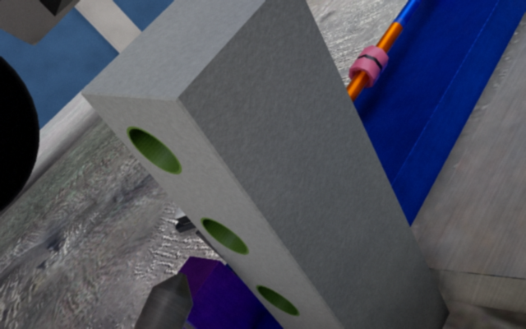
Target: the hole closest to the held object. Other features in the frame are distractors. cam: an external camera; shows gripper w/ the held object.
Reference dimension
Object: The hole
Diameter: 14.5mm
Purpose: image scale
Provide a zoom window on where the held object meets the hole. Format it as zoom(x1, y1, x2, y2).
zoom(140, 169, 300, 329)
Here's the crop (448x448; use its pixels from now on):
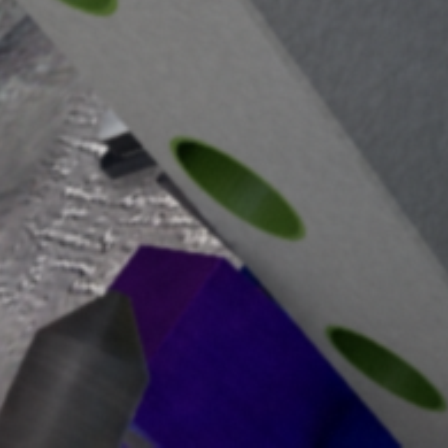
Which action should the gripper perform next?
Tilt the held object's rear end 13 degrees left, pivoting on its leading end. Shift the held object 3.2 mm right and 9.1 mm to the near side. Then push it straight in.
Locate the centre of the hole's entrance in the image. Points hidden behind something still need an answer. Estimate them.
[237, 189]
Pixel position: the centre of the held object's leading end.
[120, 293]
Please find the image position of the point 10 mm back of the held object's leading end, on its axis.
[77, 390]
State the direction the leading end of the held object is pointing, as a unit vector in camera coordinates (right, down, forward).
[0.36, -0.85, 0.39]
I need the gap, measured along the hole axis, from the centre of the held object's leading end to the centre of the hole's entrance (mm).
13.0 mm
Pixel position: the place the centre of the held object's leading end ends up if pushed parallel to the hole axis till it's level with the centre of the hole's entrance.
[196, 190]
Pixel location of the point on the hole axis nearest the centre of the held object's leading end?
[157, 298]
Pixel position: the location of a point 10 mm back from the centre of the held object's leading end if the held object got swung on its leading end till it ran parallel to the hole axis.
[57, 378]
